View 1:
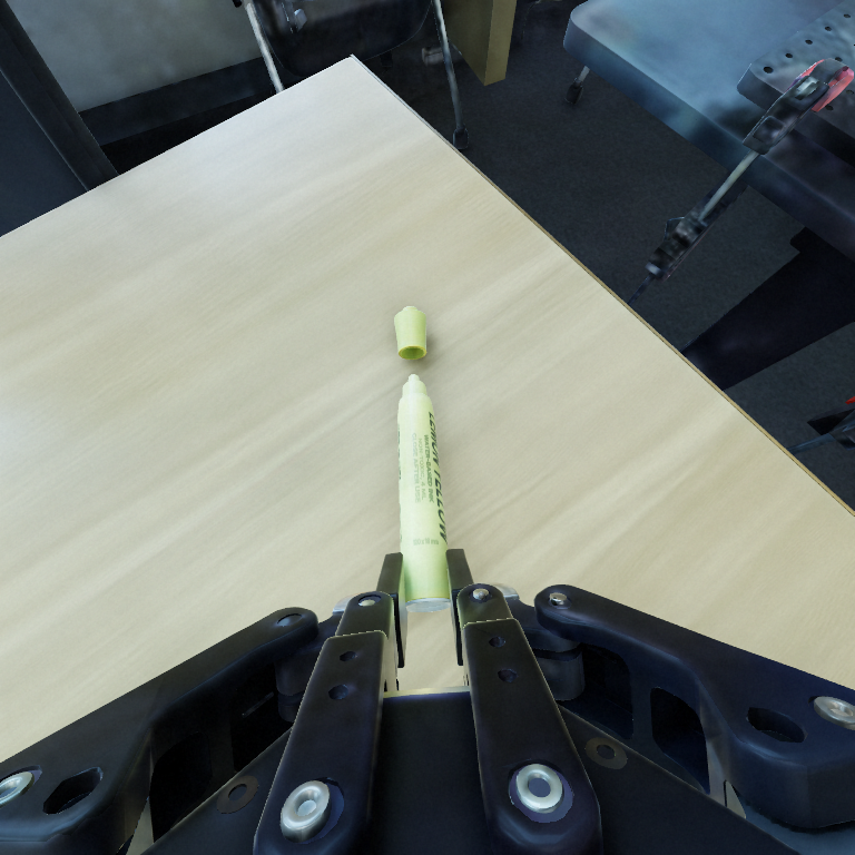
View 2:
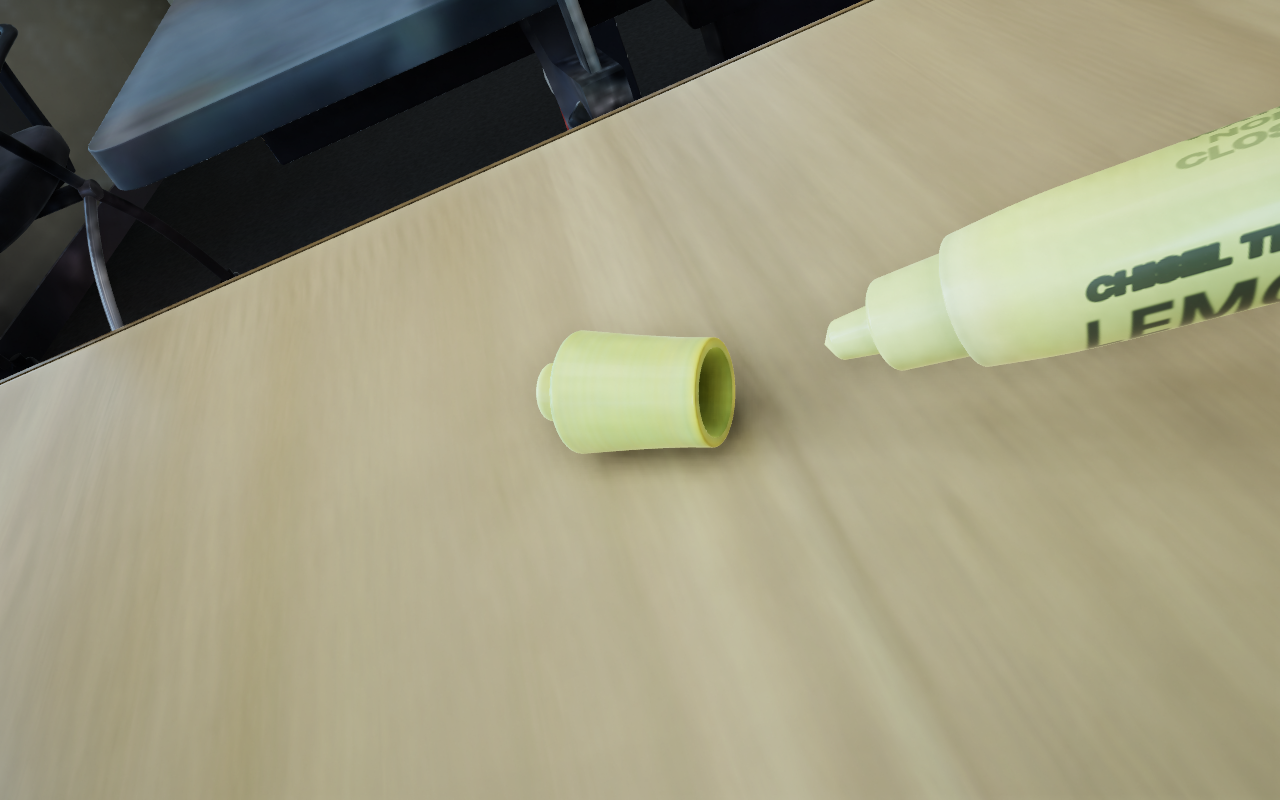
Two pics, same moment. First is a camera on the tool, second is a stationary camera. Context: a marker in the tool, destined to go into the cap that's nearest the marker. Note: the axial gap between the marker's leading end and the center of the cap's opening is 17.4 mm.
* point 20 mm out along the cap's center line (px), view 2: (856, 392)

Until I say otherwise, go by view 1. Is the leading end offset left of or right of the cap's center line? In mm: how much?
0.2 mm left

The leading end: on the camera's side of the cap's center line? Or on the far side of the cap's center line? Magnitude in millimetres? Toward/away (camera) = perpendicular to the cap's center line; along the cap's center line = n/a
8.7 mm to the camera's side

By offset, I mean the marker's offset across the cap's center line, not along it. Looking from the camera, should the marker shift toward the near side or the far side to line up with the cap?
Far side
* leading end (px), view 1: (413, 375)
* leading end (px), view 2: (824, 344)
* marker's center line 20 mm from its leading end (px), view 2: (976, 297)

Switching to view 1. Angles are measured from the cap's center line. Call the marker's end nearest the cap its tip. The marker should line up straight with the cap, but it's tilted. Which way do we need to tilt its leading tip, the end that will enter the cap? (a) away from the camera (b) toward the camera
b

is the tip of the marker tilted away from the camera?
yes
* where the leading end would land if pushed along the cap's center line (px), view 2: (699, 347)
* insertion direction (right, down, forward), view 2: [-0.90, 0.00, 0.45]
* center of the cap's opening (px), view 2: (716, 392)
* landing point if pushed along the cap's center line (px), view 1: (411, 345)
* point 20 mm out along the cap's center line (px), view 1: (414, 386)
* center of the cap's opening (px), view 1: (412, 353)
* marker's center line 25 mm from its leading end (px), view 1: (415, 412)

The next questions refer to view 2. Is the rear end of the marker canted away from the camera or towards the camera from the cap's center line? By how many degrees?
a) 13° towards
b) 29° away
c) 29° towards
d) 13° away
a

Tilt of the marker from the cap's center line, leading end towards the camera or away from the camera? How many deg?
13° away

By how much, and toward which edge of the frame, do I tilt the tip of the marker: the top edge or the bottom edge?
14° toward the top edge

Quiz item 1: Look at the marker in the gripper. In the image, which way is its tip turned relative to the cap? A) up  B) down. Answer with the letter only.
B
